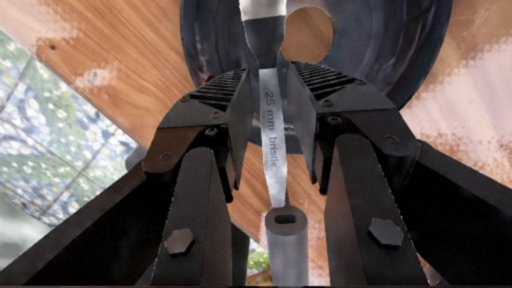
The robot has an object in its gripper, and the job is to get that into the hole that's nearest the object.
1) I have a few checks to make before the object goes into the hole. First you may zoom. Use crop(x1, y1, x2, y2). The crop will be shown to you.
crop(220, 130, 330, 240)
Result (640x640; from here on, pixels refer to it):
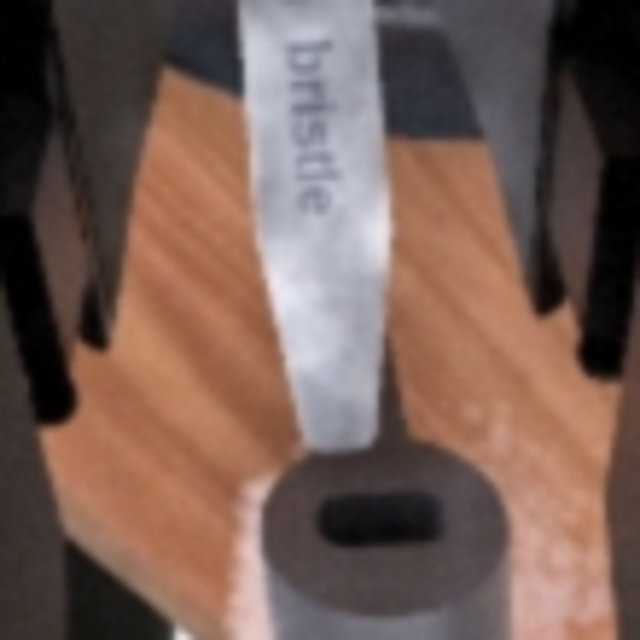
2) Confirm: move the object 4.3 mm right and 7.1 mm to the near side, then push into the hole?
Yes. It's already straight, so go ahead.
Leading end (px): (338, 433)
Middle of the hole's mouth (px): (381, 518)
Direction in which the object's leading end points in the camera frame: [0.11, 0.90, 0.43]
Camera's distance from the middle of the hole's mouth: 15.8 cm
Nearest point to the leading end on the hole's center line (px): (377, 471)
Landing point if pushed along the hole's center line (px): (343, 479)
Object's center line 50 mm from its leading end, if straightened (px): (304, 66)
